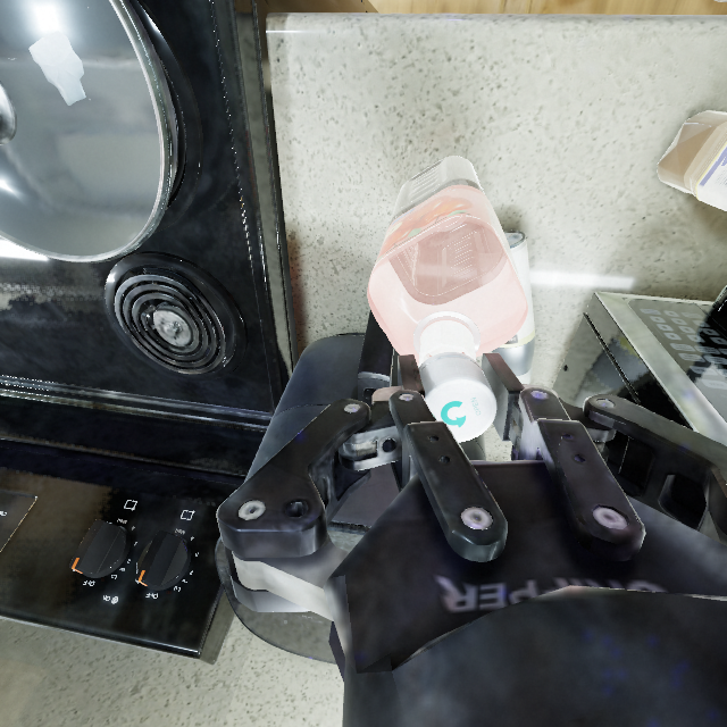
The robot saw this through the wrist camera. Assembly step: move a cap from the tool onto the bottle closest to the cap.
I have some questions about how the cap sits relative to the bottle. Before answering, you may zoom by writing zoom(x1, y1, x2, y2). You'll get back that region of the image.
zoom(380, 320, 510, 450)
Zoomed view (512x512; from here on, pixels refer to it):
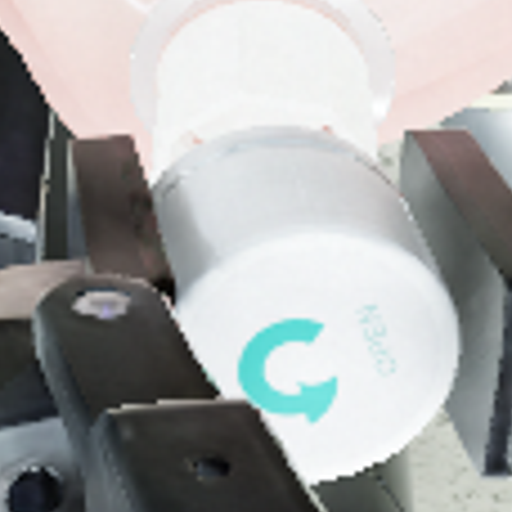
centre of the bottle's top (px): (260, 186)
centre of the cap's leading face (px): (267, 248)
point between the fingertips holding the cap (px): (260, 212)
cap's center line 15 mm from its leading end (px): (293, 319)
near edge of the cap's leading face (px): (261, 121)
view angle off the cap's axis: 31°
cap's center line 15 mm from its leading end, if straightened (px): (269, 339)
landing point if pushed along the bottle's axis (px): (266, 210)
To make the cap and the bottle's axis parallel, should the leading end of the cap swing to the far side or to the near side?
near side
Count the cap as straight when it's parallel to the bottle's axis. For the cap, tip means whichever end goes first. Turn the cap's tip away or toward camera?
toward
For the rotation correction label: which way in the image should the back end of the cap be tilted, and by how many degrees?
Left, 9°
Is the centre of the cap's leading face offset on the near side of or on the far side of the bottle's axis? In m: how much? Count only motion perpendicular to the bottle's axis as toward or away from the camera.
0.0036 m to the far side
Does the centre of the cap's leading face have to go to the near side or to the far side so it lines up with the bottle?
near side
